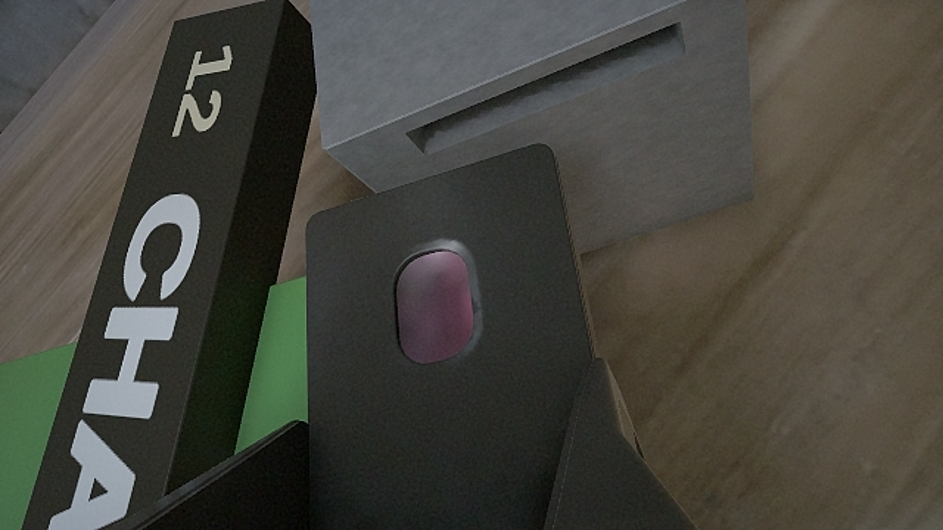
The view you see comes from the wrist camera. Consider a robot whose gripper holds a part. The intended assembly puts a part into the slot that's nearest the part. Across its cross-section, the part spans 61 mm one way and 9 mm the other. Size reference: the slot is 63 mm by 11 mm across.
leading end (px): (428, 187)
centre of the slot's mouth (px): (541, 94)
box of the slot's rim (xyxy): [404, 21, 686, 155]
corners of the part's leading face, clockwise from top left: (307, 214), (546, 138), (557, 159), (328, 228)
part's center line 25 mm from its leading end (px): (438, 288)
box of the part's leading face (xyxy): [307, 138, 557, 228]
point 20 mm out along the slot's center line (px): (560, 170)
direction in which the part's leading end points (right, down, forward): [-0.11, -0.91, 0.40]
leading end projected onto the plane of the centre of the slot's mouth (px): (421, 146)

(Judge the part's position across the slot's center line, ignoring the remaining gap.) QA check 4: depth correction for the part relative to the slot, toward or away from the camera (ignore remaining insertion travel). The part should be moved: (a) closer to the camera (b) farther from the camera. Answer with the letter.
a

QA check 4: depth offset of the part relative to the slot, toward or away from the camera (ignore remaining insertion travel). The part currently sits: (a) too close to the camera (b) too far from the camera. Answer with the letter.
b

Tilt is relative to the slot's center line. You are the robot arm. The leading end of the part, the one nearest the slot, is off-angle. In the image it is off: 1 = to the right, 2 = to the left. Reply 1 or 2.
1
